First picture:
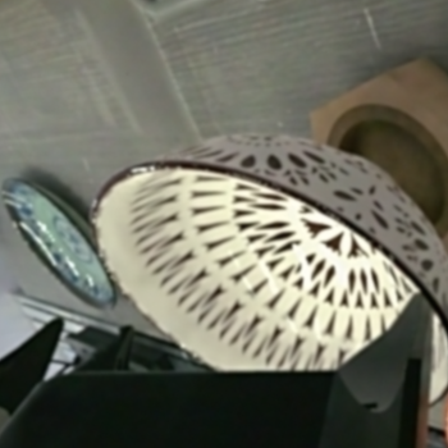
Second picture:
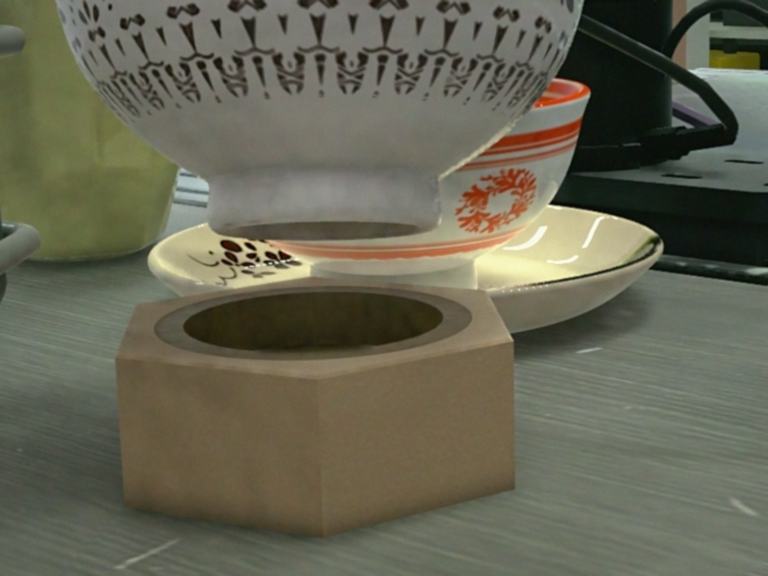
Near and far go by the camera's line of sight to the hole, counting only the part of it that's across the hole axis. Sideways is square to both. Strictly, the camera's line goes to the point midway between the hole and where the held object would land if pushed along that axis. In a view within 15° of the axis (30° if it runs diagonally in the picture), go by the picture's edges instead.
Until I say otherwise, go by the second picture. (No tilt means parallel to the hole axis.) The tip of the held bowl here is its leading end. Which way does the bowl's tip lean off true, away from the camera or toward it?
Toward
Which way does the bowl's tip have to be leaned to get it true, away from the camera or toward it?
Away
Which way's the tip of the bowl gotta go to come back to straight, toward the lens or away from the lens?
Away
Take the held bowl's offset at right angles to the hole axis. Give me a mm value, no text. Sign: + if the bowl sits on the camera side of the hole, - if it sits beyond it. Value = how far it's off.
2.7
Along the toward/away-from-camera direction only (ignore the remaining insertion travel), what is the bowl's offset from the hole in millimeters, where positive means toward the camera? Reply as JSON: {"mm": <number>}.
{"mm": 2.7}
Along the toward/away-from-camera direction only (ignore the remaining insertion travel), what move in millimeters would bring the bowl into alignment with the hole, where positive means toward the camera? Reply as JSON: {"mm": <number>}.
{"mm": -2.7}
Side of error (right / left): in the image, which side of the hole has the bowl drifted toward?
Right
